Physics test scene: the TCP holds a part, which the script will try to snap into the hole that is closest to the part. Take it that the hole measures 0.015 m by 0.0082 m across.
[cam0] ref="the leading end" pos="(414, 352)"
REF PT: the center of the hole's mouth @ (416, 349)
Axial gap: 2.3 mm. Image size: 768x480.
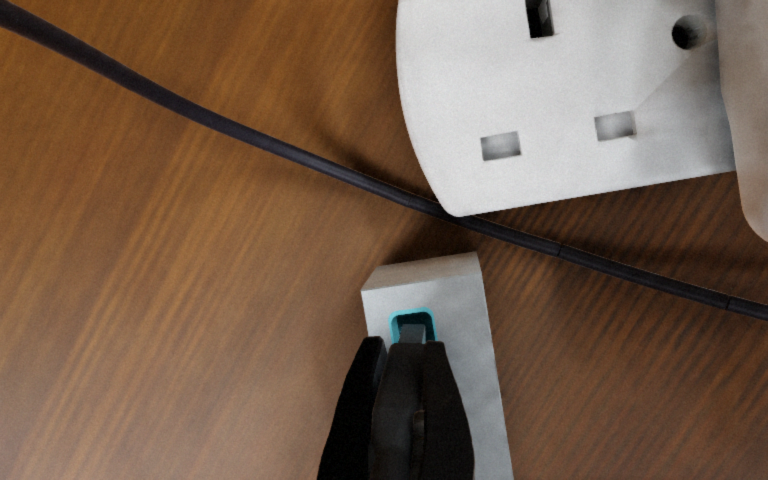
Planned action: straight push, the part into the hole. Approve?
No. Swing the part's back end 10 degrees closer to the camera, pivoting on its leading end. Roll it 9 degrees counterclockwise, as seen from its back end. Then slide it straight in.
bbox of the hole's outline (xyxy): [389, 310, 442, 388]
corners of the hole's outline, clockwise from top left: (389, 316), (430, 310), (442, 383), (402, 388)
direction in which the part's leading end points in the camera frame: [0.12, -0.28, 0.95]
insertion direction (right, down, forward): [0.09, -0.11, 0.99]
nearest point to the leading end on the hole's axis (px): (415, 353)
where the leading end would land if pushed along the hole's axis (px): (415, 349)
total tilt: 10 degrees
